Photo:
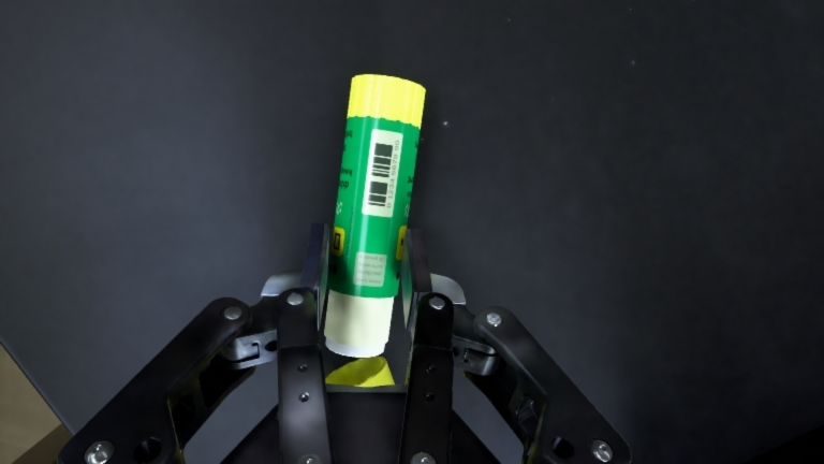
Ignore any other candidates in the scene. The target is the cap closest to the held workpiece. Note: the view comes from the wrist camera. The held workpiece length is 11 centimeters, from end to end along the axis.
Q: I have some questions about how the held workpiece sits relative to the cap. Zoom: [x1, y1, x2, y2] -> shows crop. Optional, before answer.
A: [110, 74, 500, 464]
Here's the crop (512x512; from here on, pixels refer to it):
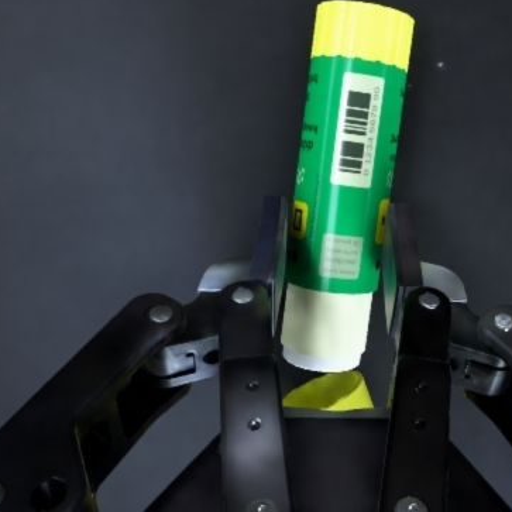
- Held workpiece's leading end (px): (321, 359)
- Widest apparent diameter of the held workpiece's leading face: 77 px
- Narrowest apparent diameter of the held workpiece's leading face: 25 px
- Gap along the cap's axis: 11.9 mm
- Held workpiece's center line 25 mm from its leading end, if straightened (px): (294, 287)
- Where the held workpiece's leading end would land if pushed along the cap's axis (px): (333, 392)

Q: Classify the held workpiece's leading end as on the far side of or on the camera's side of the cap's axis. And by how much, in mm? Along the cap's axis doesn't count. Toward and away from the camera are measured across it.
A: 5.1 mm to the camera's side

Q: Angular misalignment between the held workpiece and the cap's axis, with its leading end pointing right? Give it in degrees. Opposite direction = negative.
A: -27

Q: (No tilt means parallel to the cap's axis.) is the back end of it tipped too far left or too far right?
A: right

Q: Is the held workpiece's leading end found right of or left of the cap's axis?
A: Right

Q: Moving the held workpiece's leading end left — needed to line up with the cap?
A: Yes
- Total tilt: 27°
